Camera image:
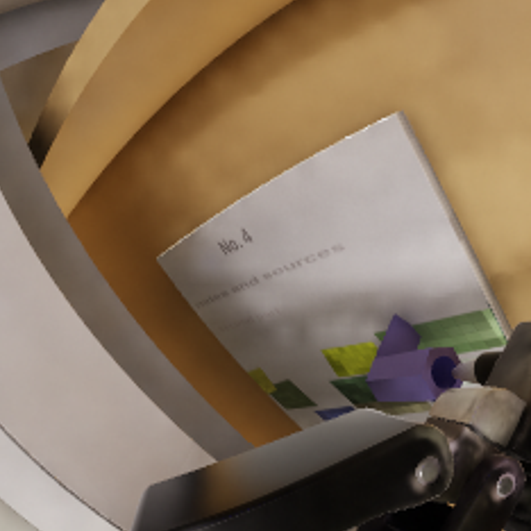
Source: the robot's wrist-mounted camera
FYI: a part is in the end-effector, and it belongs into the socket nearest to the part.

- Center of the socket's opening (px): (444, 372)
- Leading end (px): (455, 372)
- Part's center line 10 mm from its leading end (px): (473, 371)
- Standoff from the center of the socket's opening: 9.1 mm
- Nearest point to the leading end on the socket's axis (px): (461, 370)
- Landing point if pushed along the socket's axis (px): (439, 374)
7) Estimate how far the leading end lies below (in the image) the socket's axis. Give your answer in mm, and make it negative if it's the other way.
0.5
